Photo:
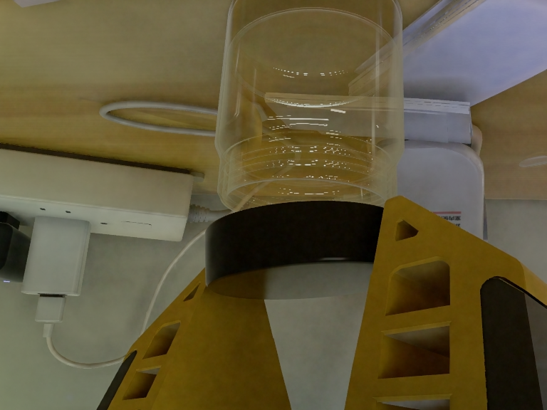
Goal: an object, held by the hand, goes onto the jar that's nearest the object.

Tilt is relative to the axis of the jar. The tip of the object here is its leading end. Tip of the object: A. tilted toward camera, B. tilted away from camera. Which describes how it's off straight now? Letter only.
B

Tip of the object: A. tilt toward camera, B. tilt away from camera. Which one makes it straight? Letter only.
A

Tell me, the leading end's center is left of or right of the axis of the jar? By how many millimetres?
0 mm

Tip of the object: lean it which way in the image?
Right

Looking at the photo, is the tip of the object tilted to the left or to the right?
To the left.
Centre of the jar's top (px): [305, 205]
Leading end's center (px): [304, 230]
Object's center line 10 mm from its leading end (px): [307, 269]
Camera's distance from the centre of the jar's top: 11.7 cm
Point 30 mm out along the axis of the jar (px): [300, 326]
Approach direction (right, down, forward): [0.06, -0.96, 0.27]
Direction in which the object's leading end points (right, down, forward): [-0.06, -0.94, 0.34]
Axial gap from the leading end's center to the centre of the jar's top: 7 mm
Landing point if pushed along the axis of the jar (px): [305, 205]
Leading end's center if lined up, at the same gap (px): [304, 230]
